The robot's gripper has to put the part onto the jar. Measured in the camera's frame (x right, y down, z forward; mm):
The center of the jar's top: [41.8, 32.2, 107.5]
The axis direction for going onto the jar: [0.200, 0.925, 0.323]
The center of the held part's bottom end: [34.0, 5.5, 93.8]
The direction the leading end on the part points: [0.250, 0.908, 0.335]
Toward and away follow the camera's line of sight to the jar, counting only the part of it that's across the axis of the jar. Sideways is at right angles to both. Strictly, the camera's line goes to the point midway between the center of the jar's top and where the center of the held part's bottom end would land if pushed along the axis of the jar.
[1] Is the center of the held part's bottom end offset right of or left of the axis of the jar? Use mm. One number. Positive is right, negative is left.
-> 0

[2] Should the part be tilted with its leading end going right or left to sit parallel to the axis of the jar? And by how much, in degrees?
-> Left, 3°

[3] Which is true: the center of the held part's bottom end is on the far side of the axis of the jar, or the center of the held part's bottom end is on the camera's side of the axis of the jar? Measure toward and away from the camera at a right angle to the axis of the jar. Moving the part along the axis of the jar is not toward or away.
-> Camera's side

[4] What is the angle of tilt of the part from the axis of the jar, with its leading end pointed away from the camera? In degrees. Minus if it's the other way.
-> 2
